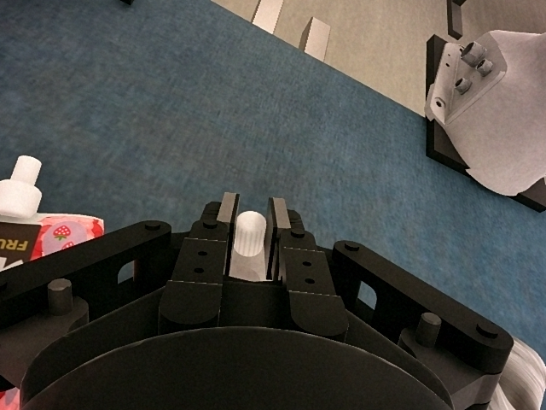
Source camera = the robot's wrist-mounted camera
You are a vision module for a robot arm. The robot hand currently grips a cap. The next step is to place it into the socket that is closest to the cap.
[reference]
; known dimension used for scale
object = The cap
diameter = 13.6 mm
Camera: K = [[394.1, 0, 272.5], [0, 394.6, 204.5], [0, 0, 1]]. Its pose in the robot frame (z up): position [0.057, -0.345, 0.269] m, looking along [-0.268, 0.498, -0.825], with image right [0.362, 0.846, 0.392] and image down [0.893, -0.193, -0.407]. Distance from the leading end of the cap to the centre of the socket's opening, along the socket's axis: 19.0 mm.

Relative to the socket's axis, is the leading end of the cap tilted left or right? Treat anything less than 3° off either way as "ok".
ok
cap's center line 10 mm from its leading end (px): [249, 232]
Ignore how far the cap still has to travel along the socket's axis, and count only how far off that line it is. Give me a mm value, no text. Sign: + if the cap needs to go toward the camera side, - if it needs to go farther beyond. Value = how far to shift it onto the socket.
4
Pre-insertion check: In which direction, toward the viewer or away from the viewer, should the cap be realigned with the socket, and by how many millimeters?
Toward the viewer, 4 mm
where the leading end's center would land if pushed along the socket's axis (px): [242, 274]
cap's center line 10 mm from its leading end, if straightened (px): [250, 231]
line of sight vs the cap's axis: 40.9°
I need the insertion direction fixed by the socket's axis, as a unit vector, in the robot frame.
[0.49, 0.00, -0.87]
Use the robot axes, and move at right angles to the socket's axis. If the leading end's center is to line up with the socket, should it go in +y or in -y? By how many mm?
2 mm -y
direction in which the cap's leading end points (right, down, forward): [-0.14, 0.72, 0.68]
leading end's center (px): [247, 247]
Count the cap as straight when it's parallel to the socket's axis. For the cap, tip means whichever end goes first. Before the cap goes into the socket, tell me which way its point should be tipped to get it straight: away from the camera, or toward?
Toward
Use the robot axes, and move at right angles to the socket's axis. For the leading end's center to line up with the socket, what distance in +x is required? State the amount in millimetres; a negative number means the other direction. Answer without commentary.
3
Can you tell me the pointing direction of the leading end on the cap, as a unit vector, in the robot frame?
[0.41, 0.08, -0.91]
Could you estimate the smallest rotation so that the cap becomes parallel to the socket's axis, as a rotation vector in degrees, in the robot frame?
[-4, -5, -2]
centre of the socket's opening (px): [242, 280]
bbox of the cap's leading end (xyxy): [233, 236, 261, 258]
